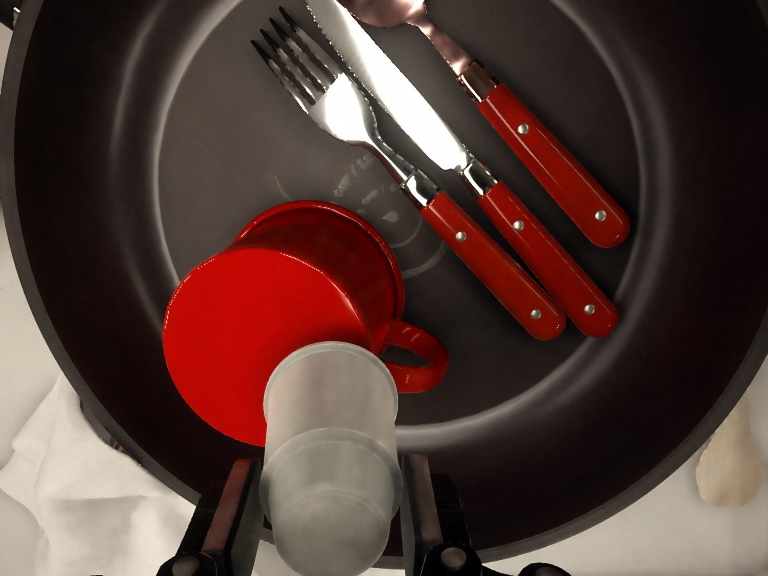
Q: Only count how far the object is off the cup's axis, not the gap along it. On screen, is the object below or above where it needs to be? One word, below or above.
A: below

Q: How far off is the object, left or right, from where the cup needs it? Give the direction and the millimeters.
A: 28.5 mm right

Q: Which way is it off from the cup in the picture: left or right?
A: Right

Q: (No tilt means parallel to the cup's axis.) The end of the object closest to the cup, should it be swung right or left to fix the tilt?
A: It should be swung right.

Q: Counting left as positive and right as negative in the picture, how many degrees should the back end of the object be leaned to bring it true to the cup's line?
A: 12°

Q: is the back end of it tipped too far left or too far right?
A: right
